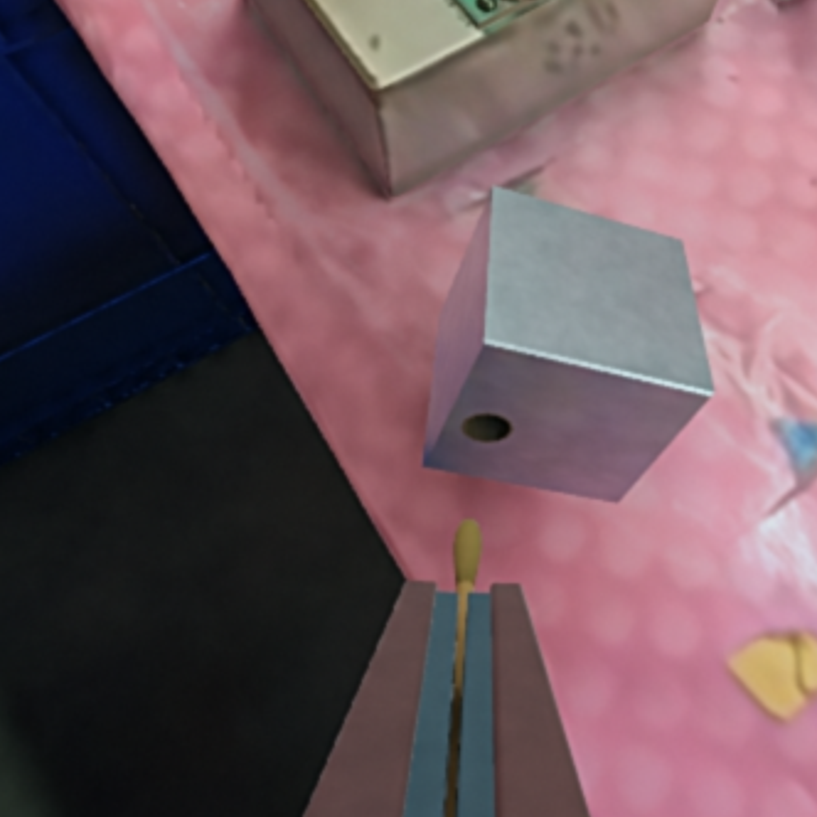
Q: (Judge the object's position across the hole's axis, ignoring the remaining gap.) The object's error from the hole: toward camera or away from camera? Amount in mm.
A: Away from camera, 6 mm.
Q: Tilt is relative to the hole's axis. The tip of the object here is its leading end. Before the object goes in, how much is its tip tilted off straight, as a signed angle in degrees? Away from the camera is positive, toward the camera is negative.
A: +15.5°
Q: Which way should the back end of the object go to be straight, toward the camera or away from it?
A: Away from the camera, by 15.5°.
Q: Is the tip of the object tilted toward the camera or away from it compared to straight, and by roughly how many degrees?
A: Away from the camera, 15.5°
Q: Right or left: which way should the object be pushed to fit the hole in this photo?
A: It should be pushed to the right.
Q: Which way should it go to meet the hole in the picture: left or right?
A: Right
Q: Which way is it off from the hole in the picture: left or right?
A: Left
